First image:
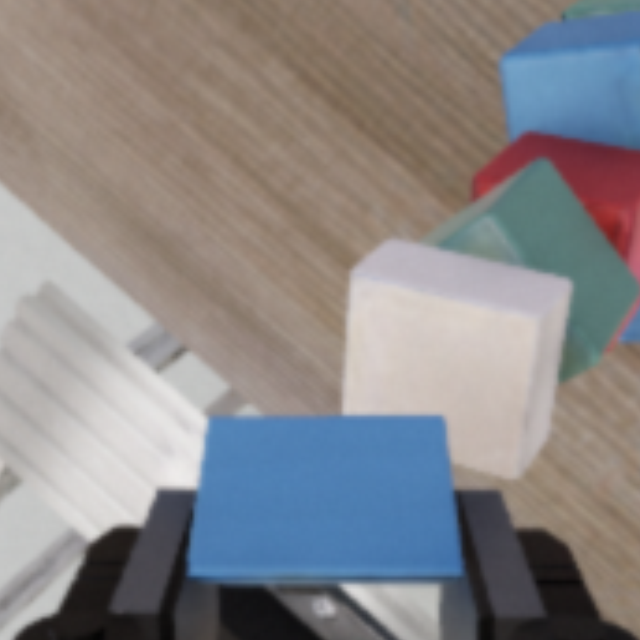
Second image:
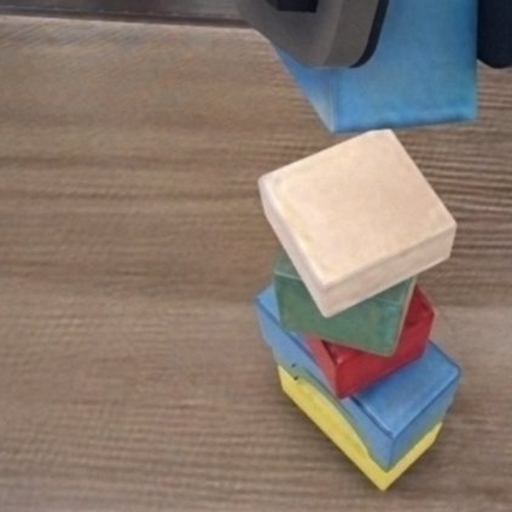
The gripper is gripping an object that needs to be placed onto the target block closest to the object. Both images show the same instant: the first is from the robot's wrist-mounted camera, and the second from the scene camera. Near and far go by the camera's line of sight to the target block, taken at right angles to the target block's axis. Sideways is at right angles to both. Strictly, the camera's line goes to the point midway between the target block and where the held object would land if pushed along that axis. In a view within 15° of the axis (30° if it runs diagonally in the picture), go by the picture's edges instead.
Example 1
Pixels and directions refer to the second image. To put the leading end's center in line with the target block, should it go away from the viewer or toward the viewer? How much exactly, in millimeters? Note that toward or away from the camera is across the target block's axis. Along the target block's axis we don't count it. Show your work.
The second image: leading end at [360, 60], target block at [357, 198]
The first image: leading end at [328, 498], target block at [433, 378]
Let g be the gap along the axis, d the offset away from the second image's camera, and s the offset to the right in the second image
s ≈ 0.0 mm
In the second image it looks 20.9 mm out along the axis: 0.57 g + 0.82 d = 20.9
In the first image it looks 20.7 mm out along the axis: 0.58 g - 0.82 d = 20.7
Solving: g = 36.2 mm, d = 0.3 mm
Final answer: 0.3 mm toward
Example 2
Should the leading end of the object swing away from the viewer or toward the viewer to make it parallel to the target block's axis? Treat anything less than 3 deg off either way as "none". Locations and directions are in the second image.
Away
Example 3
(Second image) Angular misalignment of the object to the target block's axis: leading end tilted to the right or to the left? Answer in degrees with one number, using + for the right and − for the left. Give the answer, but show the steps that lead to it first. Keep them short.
Leading end at [360, 60]
10 mm back along its center line: [390, 5]
If it were straight, that would be at [361, 5]
The difference has a component of 29.7 px to the right
At about 7.15 px/mm, that's 29.7 / 7.15 = 4.2 mm
Its tail end leans asin(4.2 / 10) = 25° that way, so its leading end points to the left
Final answer: -25
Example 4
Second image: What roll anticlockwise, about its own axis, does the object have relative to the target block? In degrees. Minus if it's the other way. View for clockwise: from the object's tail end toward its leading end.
2
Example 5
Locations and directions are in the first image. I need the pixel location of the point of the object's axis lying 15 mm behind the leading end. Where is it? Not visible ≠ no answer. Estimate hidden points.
[327, 578]
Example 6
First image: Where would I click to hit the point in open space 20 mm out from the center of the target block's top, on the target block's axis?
[378, 440]
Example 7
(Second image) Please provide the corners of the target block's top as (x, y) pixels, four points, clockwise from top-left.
[254, 175], [387, 121], [461, 222], [322, 288]
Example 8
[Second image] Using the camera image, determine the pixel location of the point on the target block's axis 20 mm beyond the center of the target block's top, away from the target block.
[358, 132]
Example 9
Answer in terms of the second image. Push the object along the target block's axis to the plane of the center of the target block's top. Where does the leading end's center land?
[357, 197]
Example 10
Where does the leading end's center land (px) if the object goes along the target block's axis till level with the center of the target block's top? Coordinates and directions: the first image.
[433, 377]
